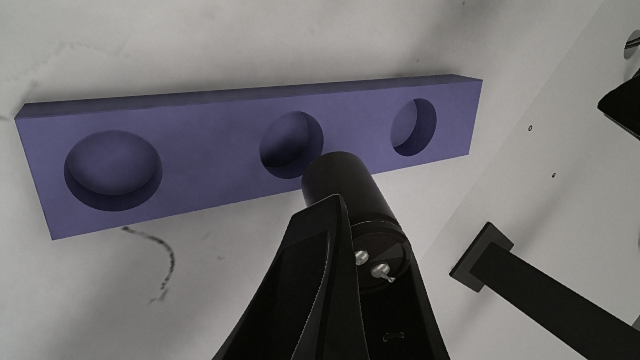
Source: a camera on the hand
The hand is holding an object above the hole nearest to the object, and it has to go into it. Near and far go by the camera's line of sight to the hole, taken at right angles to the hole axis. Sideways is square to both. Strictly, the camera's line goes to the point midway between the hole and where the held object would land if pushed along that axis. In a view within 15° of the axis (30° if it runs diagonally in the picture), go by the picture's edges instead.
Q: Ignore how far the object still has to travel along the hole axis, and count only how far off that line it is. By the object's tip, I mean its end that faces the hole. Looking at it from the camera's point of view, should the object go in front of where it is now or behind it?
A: front
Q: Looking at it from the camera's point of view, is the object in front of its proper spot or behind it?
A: behind
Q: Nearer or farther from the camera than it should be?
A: farther
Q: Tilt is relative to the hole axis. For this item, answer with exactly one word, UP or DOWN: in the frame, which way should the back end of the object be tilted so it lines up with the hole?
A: UP
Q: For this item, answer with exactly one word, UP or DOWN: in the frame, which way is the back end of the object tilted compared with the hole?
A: DOWN
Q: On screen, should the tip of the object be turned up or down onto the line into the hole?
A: down
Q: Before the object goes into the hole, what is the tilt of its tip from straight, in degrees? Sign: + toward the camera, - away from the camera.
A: -7°
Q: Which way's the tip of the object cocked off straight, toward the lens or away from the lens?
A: Away
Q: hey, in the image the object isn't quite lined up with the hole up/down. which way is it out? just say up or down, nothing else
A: down
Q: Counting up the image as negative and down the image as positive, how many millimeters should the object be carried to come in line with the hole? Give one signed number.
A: -1.5 mm
